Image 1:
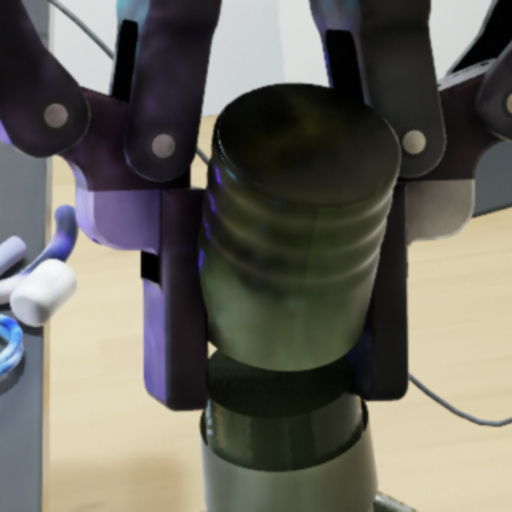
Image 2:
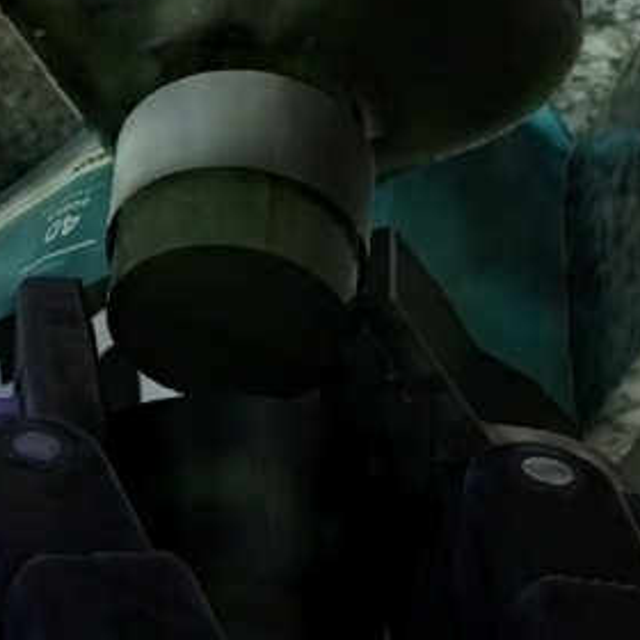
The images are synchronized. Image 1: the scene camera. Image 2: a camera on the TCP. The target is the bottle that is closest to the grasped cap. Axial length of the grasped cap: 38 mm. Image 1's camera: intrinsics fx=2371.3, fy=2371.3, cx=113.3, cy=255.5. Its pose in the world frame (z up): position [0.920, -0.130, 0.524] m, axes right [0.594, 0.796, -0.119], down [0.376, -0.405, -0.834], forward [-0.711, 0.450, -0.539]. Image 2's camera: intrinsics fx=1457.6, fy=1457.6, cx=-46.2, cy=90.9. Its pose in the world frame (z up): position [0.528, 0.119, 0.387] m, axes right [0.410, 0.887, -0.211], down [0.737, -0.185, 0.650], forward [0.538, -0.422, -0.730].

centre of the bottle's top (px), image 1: (278, 371)
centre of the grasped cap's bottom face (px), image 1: (276, 306)
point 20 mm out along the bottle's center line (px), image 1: (269, 277)
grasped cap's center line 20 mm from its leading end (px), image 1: (292, 221)
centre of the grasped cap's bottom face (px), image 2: (216, 454)
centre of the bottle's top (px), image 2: (227, 328)
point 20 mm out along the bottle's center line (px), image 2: (212, 480)
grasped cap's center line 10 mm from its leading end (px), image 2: (222, 548)
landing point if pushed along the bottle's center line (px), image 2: (227, 341)
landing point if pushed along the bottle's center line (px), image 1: (283, 377)

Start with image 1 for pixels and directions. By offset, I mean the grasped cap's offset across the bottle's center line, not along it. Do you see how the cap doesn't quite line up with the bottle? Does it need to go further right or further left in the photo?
It needs to go further left.

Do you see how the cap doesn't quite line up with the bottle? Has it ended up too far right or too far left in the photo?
It's ended up too far right.

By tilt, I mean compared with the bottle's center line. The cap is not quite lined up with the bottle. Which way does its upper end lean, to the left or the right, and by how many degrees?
To the right, 12°

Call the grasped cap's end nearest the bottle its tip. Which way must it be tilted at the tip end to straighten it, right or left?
right

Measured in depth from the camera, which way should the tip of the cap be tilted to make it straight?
Toward the camera

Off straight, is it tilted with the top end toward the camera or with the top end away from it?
Top toward

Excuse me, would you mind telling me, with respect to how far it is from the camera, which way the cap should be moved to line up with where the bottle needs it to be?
Farther from the camera

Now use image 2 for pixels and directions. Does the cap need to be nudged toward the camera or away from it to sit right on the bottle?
Toward it
